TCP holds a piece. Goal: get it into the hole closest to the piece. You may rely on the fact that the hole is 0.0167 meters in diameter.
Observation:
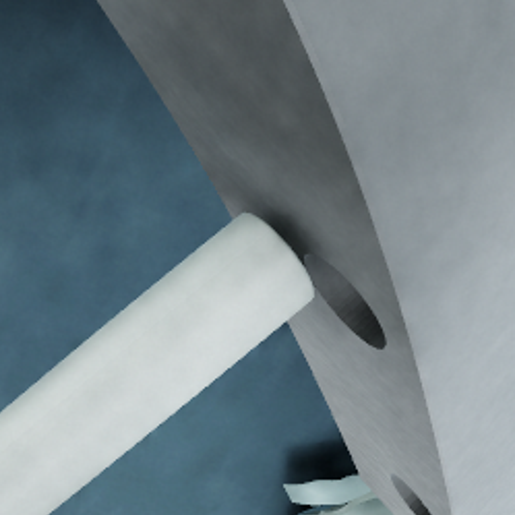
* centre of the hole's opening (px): x=344, y=301
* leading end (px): x=279, y=254
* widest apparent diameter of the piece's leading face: 111 px
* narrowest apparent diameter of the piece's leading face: 26 px
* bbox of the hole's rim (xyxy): [304, 253, 386, 349]
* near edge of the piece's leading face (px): x=288, y=242
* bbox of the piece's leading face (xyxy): [243, 210, 316, 297]
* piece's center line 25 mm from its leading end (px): x=141, y=367
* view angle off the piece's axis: 76°
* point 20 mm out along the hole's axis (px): x=238, y=393
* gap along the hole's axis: 2.9 mm
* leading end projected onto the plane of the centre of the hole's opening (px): x=294, y=241
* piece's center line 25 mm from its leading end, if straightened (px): x=144, y=369
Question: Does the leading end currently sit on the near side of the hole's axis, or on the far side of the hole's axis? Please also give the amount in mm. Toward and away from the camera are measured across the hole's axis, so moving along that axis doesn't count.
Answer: near side, 0.6 mm
